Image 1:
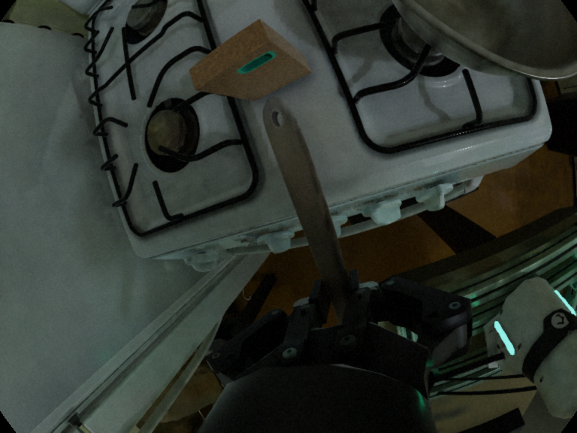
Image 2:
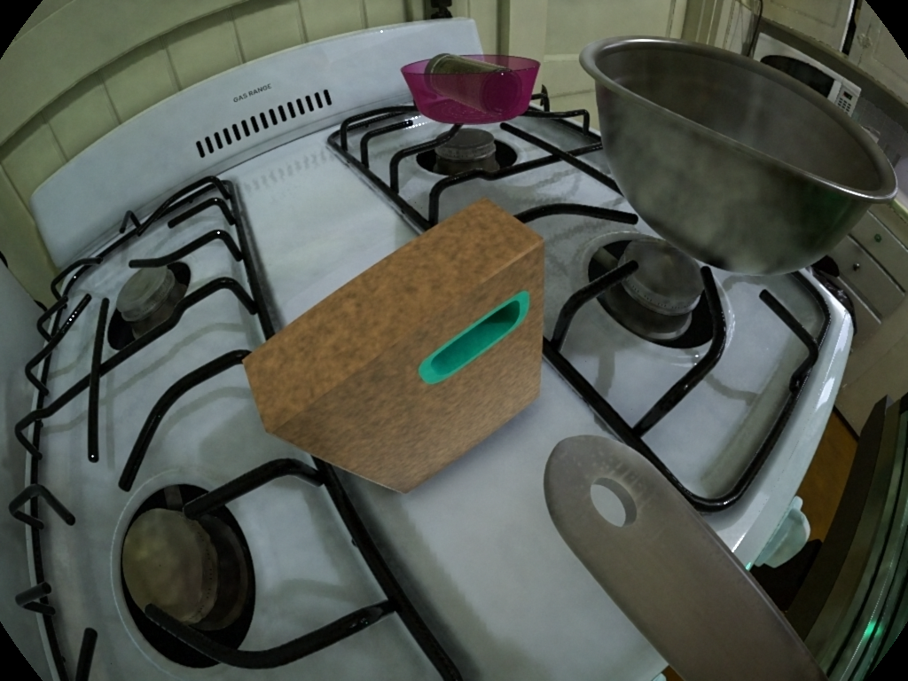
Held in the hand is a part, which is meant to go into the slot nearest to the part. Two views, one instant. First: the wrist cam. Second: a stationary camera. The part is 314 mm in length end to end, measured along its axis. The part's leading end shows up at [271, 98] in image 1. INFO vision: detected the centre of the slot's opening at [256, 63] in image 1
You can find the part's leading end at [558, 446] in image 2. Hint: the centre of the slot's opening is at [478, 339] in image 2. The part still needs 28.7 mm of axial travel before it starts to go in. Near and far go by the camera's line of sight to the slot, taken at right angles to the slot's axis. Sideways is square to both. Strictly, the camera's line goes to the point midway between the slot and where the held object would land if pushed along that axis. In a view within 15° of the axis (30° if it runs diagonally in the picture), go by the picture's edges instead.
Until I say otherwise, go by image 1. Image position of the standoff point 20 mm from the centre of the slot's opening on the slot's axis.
[266, 86]
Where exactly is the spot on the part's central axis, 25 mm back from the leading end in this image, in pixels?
[283, 130]
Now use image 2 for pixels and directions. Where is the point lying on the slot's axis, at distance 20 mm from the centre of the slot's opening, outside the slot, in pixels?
[537, 404]
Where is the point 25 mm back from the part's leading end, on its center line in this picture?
[636, 535]
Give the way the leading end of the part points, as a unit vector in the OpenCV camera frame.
[-0.56, -0.64, 0.53]
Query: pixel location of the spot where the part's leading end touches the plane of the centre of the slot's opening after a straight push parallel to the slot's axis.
[475, 353]
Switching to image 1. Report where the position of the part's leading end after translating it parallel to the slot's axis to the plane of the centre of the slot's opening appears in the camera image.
[258, 65]
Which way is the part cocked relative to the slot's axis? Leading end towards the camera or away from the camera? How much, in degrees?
1 degree away
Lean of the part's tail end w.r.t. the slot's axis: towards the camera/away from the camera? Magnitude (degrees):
1 degree towards
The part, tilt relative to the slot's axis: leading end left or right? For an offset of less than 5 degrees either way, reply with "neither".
neither
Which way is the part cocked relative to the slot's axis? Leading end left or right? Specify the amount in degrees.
0 degrees
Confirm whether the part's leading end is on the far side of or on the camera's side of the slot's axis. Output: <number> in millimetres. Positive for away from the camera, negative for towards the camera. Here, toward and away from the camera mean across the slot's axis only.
+5.0
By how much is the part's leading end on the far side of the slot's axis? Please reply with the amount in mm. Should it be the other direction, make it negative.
+5.0
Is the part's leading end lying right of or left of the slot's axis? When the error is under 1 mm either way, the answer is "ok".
ok
